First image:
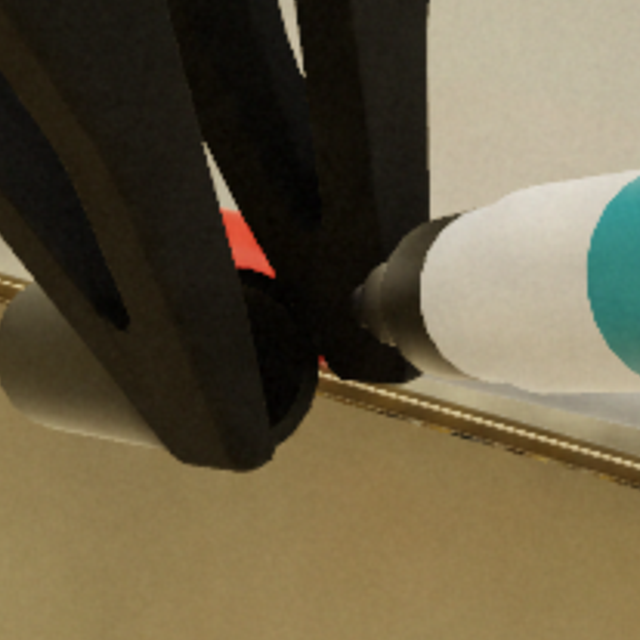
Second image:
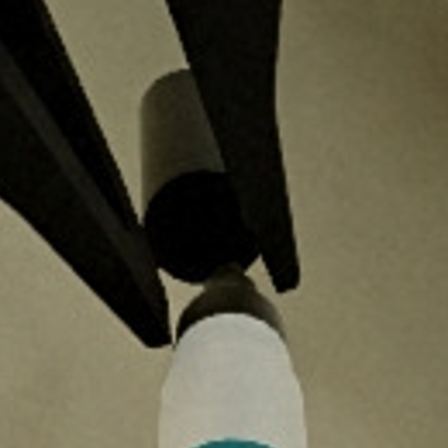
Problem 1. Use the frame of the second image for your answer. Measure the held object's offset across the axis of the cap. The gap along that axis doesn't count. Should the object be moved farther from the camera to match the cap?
Yes
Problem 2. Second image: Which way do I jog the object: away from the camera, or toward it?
away
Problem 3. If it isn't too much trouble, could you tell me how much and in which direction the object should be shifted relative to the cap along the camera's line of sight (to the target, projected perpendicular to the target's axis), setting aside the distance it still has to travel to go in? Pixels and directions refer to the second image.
5 mm away from the camera
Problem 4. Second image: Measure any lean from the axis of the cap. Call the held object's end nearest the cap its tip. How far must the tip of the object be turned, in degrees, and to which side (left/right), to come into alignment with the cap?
4 degrees, left
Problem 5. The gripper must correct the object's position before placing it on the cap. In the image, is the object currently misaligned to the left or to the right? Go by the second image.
To the right
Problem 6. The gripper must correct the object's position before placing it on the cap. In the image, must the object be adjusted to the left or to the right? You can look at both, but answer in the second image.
To the left
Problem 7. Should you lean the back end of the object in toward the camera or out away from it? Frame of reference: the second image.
away
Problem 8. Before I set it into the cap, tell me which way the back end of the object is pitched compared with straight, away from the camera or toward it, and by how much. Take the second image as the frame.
Toward the camera by 4°
